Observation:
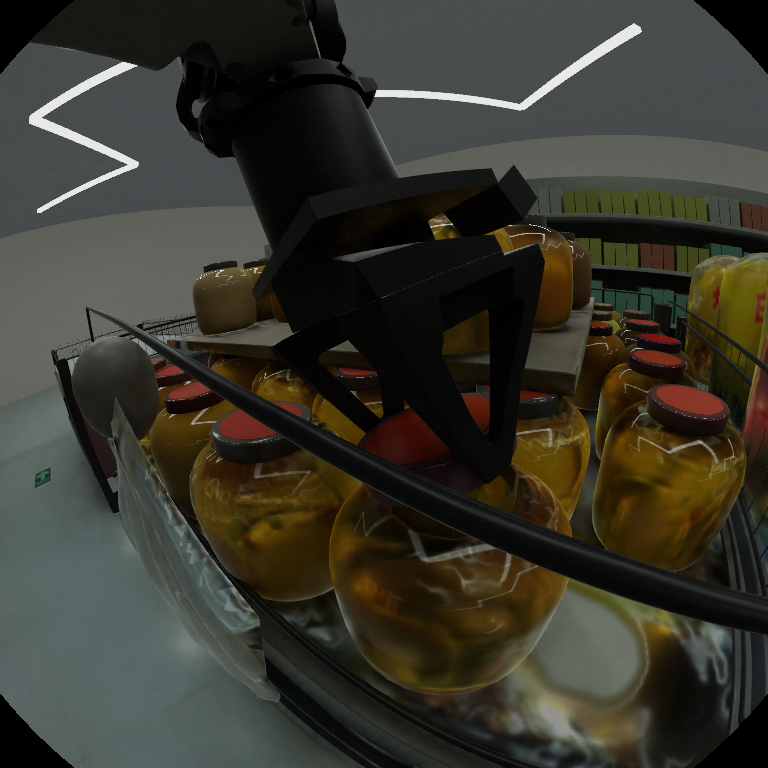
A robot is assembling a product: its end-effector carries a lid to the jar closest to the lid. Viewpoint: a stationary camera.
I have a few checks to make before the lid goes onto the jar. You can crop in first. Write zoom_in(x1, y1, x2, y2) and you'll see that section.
zoom_in(310, 310, 600, 600)
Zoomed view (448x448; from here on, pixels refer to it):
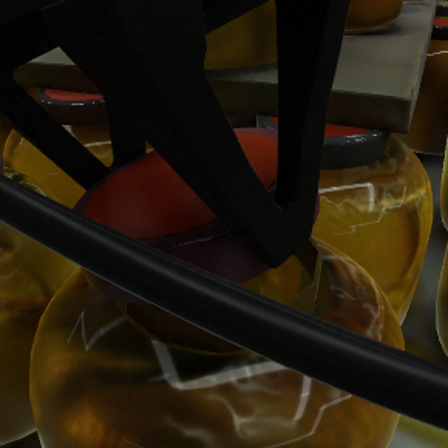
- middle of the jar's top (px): [220, 253]
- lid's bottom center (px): [198, 224]
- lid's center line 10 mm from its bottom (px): [188, 194]
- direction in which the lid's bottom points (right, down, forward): [0.34, 0.91, 0.23]
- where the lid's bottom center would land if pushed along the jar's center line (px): [198, 255]
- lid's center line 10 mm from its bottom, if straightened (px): [197, 193]
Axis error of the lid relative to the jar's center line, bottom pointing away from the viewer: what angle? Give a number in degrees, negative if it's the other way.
-2
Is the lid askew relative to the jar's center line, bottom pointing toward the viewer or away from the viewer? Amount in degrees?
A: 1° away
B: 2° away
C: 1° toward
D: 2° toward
D
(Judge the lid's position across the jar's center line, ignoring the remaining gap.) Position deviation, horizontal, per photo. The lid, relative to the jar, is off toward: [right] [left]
Left
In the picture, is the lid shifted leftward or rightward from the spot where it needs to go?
It's shifted leftward.
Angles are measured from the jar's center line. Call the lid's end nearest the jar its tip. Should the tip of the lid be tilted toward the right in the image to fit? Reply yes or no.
no
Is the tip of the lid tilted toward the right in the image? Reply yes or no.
yes
